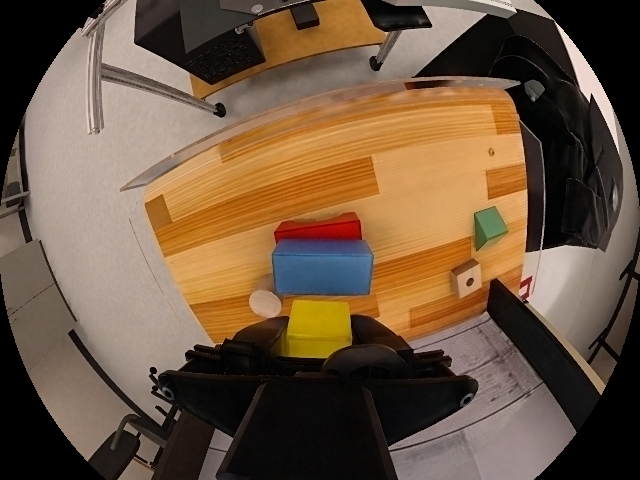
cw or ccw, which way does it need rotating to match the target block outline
ccw

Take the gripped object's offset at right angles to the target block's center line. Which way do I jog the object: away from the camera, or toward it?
toward

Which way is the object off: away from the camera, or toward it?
away
